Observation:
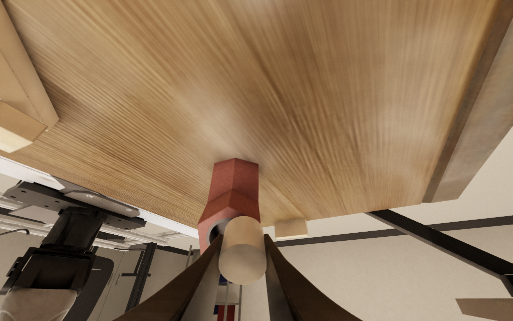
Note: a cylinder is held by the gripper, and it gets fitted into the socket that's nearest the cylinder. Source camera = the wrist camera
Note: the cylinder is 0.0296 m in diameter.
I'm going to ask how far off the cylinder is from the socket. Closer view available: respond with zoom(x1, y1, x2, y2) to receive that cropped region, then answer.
zoom(190, 160, 310, 280)
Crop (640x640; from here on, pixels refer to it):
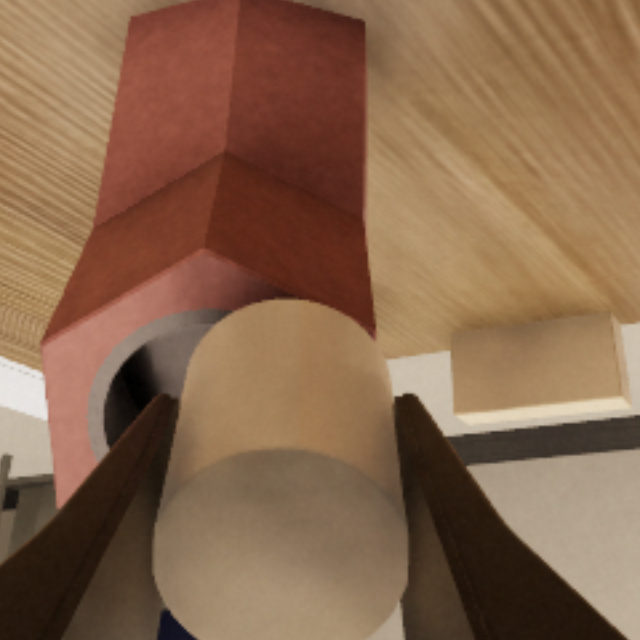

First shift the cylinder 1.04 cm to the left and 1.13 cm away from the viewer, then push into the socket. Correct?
Yes. It's already straight, so go ahead.
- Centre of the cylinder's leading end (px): (289, 390)
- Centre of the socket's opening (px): (213, 423)
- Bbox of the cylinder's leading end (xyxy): [185, 297, 391, 479]
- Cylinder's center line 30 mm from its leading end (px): (280, 558)
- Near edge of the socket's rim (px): (222, 323)
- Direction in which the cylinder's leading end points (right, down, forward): [-0.03, -0.25, 0.97]
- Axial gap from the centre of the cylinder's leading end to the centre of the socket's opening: 0.72 cm
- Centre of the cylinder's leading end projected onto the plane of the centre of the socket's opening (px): (290, 360)
